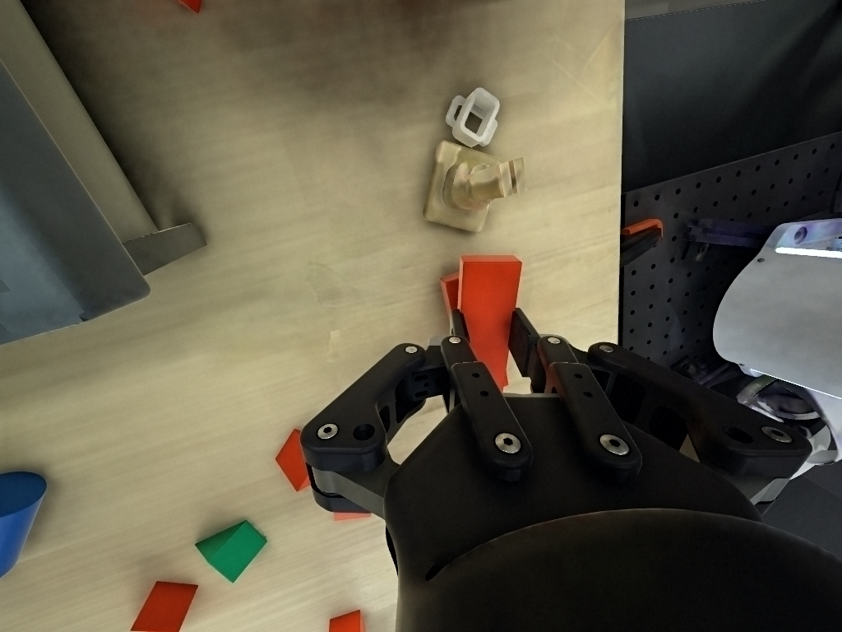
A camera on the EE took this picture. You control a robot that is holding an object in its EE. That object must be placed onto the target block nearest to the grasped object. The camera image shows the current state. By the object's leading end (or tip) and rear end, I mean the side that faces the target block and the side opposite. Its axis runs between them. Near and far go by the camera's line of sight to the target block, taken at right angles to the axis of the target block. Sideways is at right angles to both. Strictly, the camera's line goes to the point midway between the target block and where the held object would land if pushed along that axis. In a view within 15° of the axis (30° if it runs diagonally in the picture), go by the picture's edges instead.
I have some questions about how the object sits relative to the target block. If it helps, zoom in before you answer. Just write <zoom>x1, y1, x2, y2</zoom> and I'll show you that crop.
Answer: <zoom>290, 90, 640, 440</zoom>
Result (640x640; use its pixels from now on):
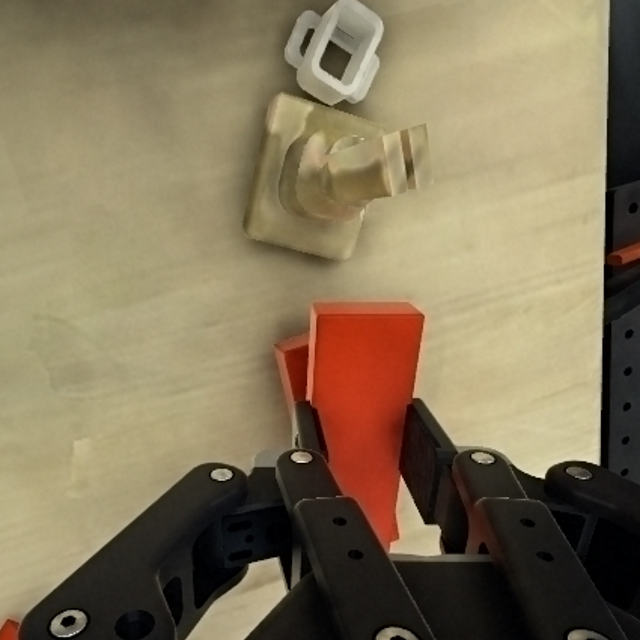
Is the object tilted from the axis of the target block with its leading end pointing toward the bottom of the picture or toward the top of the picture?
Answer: Up
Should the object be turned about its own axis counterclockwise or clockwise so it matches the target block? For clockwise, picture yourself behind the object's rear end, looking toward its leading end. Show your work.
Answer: Across its leading end, its midline runs from [303, 433] to [392, 433]
Matched to the target block, that would run from [304, 442] to [392, 424]
So it's rolled about 13° clockwise
Answer: Counterclockwise
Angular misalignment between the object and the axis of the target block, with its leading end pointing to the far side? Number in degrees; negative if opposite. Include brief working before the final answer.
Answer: Leading end at [348, 433]
10 mm back along its center line: [354, 448]
If it were straight, that would be at [360, 445]
The difference has a component of 1.7 px to the near side
At about 2.71 px/mm, that's 1.7 / 2.71 = 0.6 mm
Its rear end leans asin(0.6 / 10) = 3° that way, so its leading end points to the far side
Answer: 3
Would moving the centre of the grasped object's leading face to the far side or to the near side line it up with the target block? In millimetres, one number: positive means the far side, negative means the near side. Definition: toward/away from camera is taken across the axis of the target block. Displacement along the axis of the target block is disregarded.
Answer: 14.0
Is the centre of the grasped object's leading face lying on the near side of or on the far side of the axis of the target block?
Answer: Near side
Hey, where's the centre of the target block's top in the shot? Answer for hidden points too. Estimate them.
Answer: [347, 455]
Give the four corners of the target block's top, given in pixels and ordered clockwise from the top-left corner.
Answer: [282, 351], [367, 326], [401, 540], [331, 565]
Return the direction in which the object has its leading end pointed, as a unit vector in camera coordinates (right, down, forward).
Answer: [0.00, -0.44, 0.90]
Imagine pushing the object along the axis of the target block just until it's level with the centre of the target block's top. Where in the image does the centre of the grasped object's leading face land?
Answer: [334, 420]
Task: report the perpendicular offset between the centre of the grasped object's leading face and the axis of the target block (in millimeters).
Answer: 15.0
